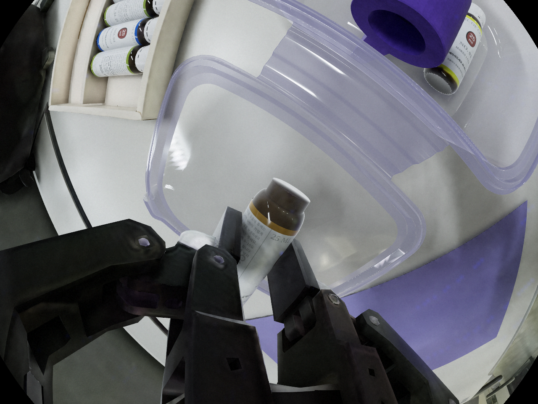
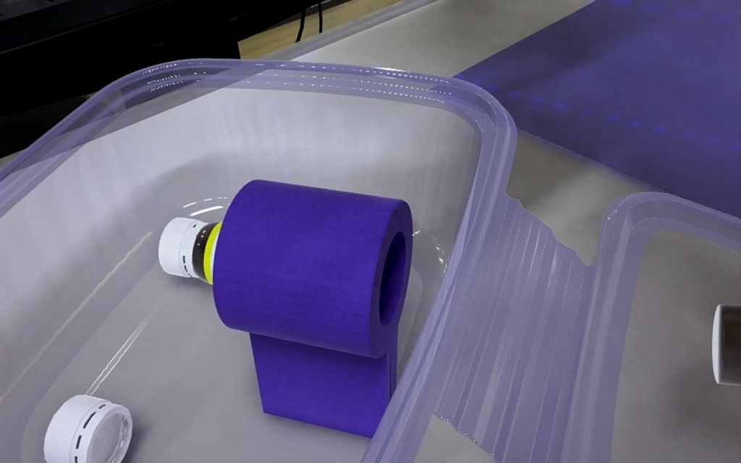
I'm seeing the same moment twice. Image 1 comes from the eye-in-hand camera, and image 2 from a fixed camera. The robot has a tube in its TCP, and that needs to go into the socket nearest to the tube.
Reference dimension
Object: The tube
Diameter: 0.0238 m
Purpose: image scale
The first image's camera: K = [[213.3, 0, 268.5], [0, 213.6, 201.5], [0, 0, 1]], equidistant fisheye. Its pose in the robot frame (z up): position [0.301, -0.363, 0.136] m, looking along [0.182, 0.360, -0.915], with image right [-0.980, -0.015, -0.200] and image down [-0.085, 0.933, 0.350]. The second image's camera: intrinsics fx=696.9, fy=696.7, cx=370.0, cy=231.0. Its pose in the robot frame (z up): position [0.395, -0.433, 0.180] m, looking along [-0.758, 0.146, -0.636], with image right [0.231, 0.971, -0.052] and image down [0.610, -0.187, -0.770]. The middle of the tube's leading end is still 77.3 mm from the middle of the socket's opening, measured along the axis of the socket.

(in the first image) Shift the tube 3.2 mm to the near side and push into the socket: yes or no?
No. Swing the tube's back end 3° left and 6° to the far side, pivoting on its leading end. Then make that move, and guide it straight in.
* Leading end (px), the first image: (291, 189)
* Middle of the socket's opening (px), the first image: (396, 33)
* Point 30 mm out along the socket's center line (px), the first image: (359, 89)
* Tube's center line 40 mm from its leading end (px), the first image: (246, 260)
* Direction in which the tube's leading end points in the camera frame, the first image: [0.50, -0.81, -0.30]
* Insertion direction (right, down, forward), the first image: [0.51, -0.76, -0.40]
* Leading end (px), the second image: (718, 343)
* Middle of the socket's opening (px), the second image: (393, 279)
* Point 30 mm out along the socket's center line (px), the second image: (511, 299)
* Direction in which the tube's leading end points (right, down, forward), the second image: [-0.95, -0.04, 0.30]
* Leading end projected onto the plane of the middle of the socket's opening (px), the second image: (394, 286)
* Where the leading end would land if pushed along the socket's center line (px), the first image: (394, 37)
